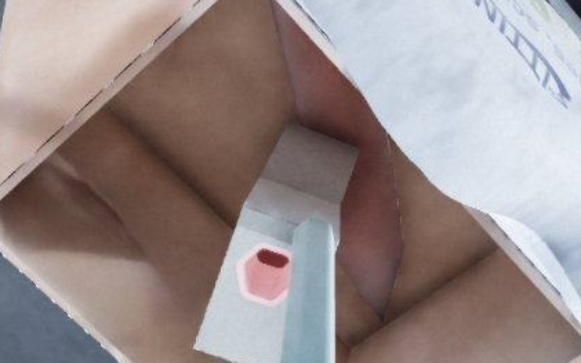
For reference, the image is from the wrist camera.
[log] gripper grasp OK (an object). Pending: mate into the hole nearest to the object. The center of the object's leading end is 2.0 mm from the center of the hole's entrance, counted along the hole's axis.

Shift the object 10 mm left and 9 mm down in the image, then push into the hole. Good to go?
No. Swing the object's back end 8.3° up in the image, pivoting on its leading end. Then make that move, and guide it straight in.

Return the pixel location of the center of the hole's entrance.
(267, 274)

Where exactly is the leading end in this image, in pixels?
(314, 236)

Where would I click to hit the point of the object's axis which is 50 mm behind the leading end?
(309, 332)

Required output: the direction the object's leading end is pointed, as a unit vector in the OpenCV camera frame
[-0.03, -0.31, 0.95]

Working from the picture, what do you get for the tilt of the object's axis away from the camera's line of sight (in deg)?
18.7°

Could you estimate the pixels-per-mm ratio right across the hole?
4.7

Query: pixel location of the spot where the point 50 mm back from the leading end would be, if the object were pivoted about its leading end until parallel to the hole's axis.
(306, 291)

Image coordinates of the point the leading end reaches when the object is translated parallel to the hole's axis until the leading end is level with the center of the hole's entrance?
(314, 234)
